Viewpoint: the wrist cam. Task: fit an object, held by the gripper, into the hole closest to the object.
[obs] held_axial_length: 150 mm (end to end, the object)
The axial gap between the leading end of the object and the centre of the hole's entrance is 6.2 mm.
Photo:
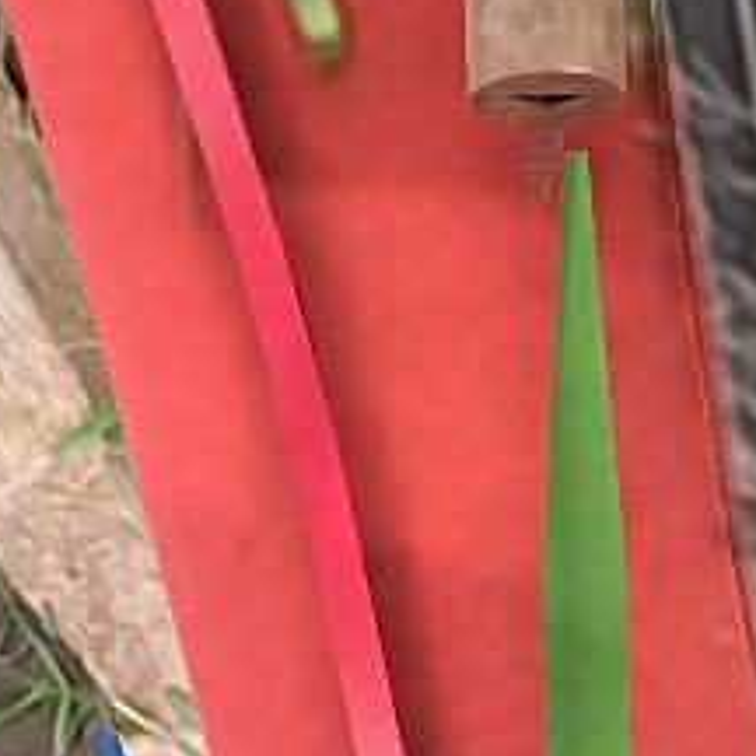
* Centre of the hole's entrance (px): (547, 101)
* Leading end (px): (574, 152)
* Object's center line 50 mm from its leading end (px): (589, 700)
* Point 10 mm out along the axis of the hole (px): (551, 205)
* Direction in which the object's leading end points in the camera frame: [-0.03, -1.00, 0.04]
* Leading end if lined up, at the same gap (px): (549, 165)
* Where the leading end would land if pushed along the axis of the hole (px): (572, 85)
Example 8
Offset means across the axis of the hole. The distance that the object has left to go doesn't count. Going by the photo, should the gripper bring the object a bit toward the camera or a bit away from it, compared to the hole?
A bit away from the camera, 4.0 mm.
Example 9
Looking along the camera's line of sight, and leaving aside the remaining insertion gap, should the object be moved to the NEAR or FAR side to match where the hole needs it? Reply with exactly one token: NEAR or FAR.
FAR
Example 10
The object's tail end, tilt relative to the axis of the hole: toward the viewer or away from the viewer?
Toward
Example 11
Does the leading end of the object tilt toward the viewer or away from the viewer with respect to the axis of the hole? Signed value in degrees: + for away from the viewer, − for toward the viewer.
+4
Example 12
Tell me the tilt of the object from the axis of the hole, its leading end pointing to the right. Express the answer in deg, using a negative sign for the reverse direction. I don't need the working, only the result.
0
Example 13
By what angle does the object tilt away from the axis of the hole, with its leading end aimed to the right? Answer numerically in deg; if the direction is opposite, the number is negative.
0
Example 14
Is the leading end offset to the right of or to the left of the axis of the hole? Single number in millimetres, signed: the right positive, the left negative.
+2.4
